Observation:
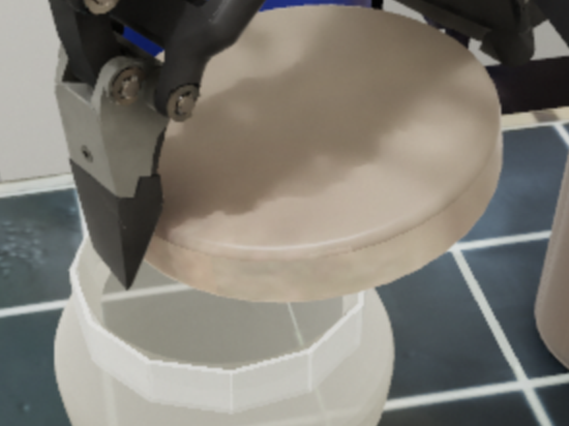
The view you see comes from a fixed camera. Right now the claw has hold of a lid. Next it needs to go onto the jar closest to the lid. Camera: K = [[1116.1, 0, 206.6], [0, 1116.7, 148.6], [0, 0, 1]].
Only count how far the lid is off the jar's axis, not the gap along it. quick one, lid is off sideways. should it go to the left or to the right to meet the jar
to the left
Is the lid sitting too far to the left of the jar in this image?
No
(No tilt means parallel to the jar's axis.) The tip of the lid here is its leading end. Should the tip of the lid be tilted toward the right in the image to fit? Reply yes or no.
no
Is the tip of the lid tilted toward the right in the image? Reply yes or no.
yes
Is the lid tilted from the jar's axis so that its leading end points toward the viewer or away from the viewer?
Away
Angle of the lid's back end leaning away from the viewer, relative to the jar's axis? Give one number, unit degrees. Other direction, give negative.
-2
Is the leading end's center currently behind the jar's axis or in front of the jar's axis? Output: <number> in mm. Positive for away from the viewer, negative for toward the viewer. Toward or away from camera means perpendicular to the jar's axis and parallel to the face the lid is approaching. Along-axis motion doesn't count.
+26
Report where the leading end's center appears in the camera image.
[300, 162]
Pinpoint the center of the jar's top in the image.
[220, 260]
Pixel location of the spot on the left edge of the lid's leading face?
[110, 181]
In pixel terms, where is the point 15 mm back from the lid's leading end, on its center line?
[294, 118]
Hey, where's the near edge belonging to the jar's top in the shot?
[215, 373]
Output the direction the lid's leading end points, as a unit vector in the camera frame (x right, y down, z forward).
[0.16, 0.77, 0.62]
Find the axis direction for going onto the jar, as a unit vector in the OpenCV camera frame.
[0.03, 0.80, 0.60]
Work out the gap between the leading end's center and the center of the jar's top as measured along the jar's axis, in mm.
12 mm
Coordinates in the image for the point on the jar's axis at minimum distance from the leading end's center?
[219, 224]
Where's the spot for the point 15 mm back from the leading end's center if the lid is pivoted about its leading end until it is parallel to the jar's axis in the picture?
[301, 117]
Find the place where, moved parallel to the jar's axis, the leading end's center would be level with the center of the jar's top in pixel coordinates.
[299, 197]
